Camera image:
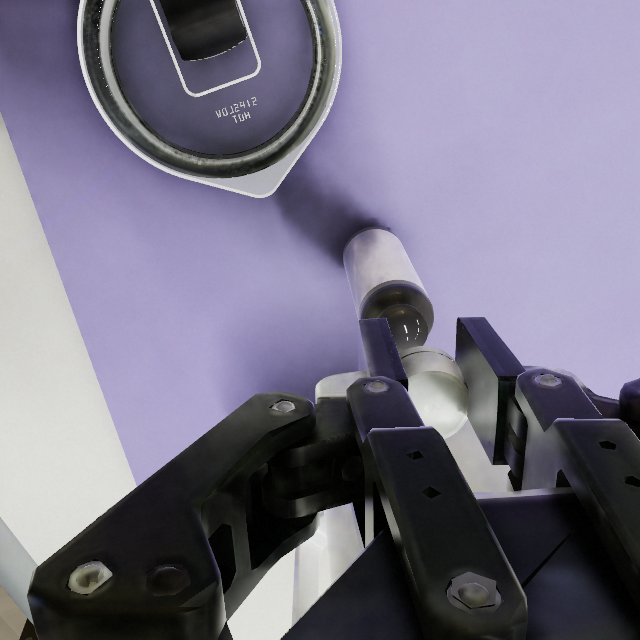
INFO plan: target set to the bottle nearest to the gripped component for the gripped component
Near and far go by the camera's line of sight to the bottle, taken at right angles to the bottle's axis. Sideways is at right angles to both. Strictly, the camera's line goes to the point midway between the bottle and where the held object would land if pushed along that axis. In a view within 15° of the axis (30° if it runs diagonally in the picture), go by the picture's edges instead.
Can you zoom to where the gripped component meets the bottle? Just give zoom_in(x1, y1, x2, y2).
zoom_in(320, 260, 540, 480)
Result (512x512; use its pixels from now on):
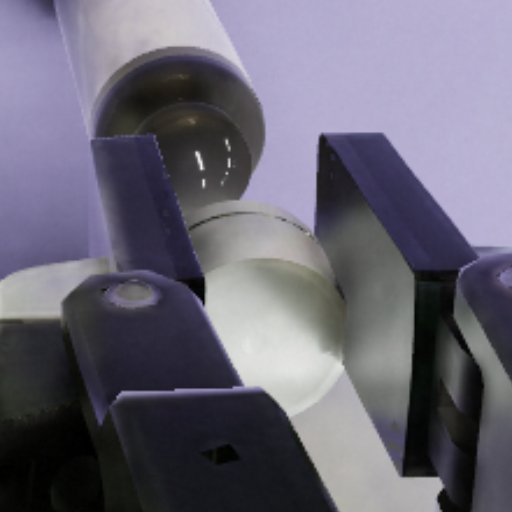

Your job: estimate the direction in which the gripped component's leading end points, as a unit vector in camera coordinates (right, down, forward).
[-0.04, -0.40, 0.92]

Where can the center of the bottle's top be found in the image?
(191, 171)

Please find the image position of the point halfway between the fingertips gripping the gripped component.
(232, 216)

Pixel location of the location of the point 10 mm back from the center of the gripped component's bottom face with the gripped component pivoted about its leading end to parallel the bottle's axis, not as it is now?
(251, 333)

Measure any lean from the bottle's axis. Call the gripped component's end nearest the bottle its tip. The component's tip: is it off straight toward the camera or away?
Away, by 4°.

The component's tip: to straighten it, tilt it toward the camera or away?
Toward, by 4°.

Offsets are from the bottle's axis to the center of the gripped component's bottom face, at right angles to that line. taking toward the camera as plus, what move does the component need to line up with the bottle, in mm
-1.7 mm

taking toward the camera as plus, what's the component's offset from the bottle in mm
+1.7 mm

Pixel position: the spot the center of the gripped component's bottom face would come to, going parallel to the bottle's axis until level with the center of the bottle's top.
(188, 161)

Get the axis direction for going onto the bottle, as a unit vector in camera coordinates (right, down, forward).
[-0.06, -0.45, 0.89]

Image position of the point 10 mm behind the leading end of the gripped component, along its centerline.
(249, 328)

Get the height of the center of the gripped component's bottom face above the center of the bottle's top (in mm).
30.2 mm

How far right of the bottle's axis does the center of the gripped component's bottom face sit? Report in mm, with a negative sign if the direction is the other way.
0.0

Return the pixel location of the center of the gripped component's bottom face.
(232, 283)
